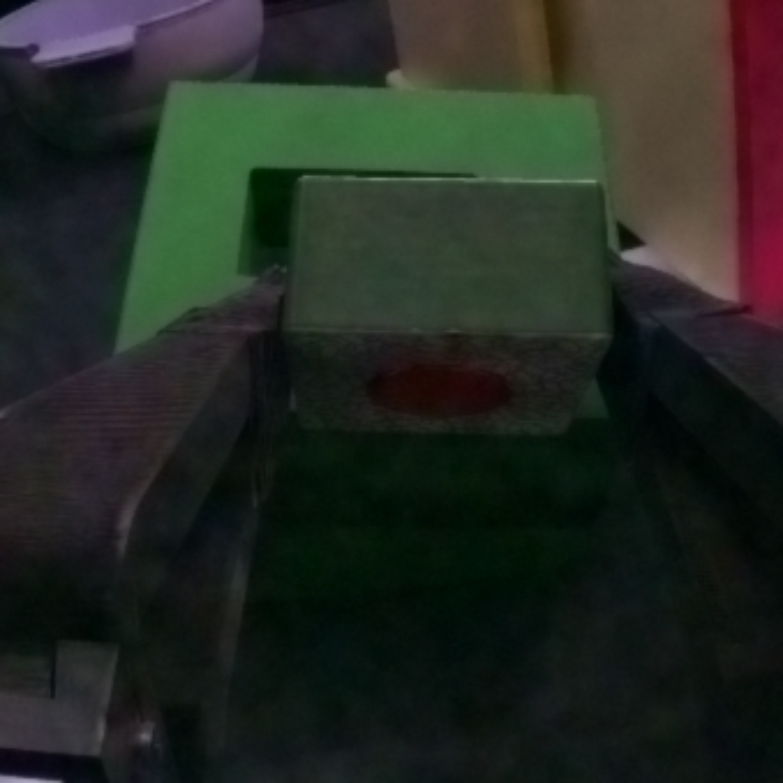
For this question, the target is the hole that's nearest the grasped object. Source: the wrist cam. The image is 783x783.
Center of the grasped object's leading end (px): (433, 363)
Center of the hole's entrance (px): (363, 224)
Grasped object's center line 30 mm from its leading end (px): (441, 277)
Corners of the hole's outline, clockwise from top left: (250, 165), (481, 173), (486, 286), (235, 277)
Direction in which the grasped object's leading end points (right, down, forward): [-0.01, 0.51, 0.86]
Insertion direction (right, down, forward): [-0.04, 0.66, 0.75]
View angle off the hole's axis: 38°
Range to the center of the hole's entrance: 17.6 cm
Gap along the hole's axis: 3 mm
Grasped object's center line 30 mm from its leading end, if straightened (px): (449, 237)
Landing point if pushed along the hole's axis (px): (432, 374)
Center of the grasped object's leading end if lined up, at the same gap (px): (363, 212)

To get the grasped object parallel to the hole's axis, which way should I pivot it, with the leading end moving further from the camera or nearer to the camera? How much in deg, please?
Nearer, 11°

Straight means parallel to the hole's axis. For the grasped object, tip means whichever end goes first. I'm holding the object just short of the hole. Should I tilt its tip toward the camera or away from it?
Toward the camera.

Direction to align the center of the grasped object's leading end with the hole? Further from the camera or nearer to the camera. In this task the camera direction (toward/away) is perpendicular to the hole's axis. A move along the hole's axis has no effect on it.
Further

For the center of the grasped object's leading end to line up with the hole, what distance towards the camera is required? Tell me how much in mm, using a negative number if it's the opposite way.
-27

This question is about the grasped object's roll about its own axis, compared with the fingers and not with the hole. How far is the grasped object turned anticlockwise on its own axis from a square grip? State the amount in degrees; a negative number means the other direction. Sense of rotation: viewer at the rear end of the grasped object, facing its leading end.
-2
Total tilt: 11°
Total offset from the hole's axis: 29 mm
